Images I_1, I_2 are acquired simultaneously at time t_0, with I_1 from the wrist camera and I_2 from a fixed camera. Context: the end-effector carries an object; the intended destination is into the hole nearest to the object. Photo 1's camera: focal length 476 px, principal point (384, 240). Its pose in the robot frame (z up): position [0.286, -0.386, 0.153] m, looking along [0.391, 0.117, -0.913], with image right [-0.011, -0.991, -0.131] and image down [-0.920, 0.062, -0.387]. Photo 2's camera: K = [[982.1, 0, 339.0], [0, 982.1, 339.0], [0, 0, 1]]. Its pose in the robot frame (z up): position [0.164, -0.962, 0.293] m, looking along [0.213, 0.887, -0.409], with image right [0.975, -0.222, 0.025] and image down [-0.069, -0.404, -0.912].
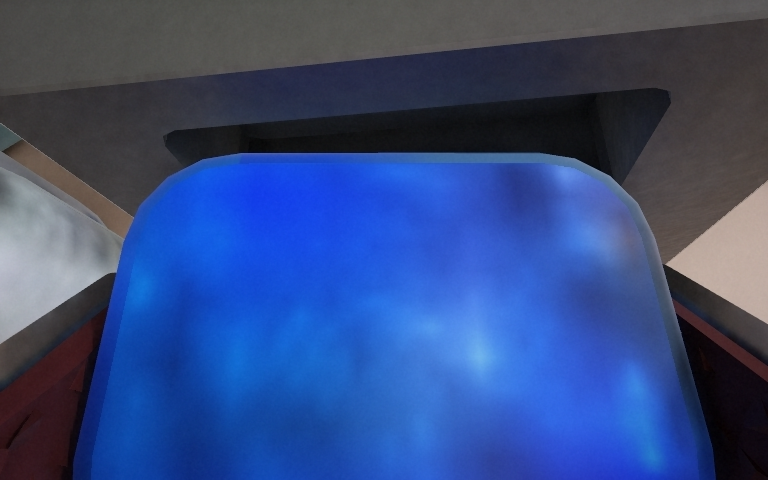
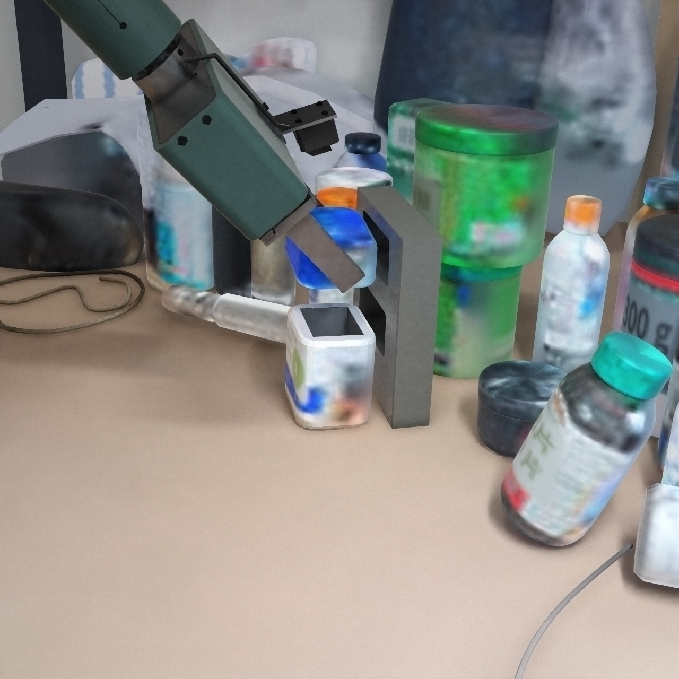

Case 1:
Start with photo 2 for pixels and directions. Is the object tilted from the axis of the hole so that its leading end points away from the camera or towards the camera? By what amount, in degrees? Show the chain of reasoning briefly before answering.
If it were straight, the object would be seen about 76° from end-on
It's seen about 76° from end-on
Its tail end leans 76 - 76 = 0°
Answer: 0 degrees

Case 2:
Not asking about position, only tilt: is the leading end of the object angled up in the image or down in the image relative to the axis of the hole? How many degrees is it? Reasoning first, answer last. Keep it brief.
Leading end at (368, 245)
50 mm back along its center line: (292, 250)
If it were straight, that would be at (292, 249)
The difference has a component of 1.2 px down in the image
At about 1.58 px/mm, that's 1.2 / 1.58 = 0.8 mm
Its tail end leans asin(0.8 / 50) = 1° that way, so its leading end points up in the image
Answer: 1 degree up

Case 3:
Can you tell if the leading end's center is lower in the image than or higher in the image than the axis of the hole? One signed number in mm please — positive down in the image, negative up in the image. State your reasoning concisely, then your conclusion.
Leading end at (368, 245), hole at (374, 246)
Gap along the axis ≈ 3.3 mm
Pushed straight in, it lands at (373, 245)
Its miss has a component of 1.8 px up in the image
Scale that way ≈ 1.56 px/mm
Offset = 1.8 / 1.56 = 1.2 mm
Answer: -1.2

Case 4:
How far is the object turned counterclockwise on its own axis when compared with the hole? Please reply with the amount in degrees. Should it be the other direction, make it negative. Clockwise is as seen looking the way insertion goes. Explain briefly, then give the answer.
Across its leading end, its midline runs from (367, 263) to (369, 227)
Matched to the hole, that would run from (368, 264) to (368, 225)
So it's rolled about 8° clockwise
Answer: -8

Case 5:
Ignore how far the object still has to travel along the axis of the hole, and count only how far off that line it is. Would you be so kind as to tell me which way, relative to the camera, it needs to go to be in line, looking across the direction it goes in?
Toward the camera
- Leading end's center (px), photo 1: (387, 193)
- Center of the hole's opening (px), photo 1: (410, 172)
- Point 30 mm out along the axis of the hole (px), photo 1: (417, 371)
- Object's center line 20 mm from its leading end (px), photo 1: (390, 322)
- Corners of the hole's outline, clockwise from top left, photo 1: (147, 132), (690, 84), (610, 202), (239, 226)
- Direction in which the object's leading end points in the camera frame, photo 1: [-0.01, -0.93, 0.38]
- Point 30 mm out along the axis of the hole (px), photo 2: (329, 249)
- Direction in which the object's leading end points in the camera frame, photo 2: [0.97, -0.08, 0.21]
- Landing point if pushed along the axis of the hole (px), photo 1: (387, 174)

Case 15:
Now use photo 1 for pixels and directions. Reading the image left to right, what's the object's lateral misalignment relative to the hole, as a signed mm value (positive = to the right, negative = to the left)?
-3.5 mm
